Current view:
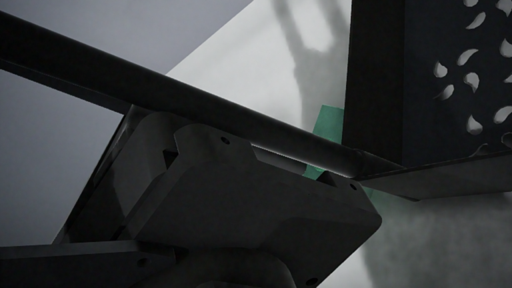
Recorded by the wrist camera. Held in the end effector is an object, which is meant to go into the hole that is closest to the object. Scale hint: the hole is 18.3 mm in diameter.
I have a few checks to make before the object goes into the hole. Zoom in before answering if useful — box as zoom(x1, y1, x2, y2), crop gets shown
zoom(250, 110, 380, 240)
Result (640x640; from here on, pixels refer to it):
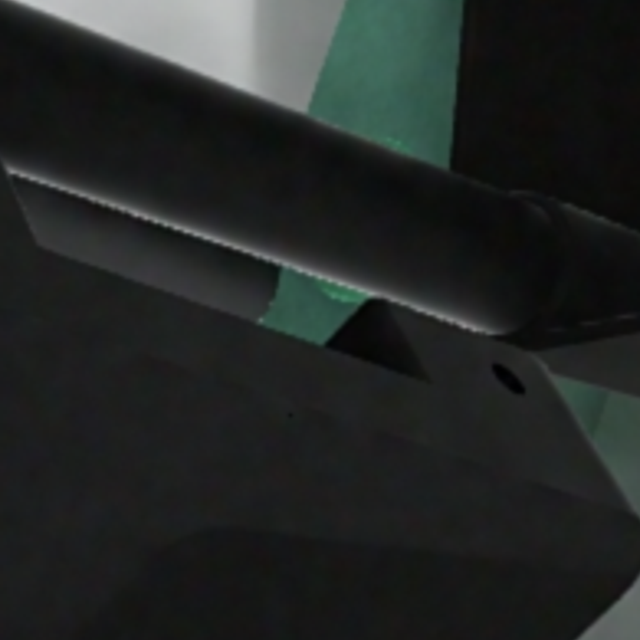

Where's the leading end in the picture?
(243, 282)

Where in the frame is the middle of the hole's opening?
(364, 219)

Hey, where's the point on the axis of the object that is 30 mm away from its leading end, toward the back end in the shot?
(22, 196)

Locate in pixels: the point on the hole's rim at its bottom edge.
(336, 298)

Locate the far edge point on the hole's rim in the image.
(310, 202)

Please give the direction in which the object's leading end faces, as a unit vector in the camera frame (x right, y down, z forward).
[0.78, 0.31, 0.55]

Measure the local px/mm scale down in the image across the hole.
9.2

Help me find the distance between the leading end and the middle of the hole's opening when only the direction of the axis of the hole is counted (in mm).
13.4 mm

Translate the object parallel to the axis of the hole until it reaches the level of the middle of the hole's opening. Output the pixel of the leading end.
(331, 312)

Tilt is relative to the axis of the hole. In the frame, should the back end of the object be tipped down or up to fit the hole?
down

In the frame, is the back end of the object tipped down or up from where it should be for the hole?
up

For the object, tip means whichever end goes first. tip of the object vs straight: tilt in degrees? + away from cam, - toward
-2°

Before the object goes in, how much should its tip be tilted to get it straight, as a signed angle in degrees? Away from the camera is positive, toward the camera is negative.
+2°

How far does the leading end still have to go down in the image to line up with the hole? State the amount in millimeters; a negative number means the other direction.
-10.7

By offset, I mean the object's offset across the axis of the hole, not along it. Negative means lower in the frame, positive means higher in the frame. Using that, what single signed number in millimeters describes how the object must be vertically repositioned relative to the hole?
+10.7 mm
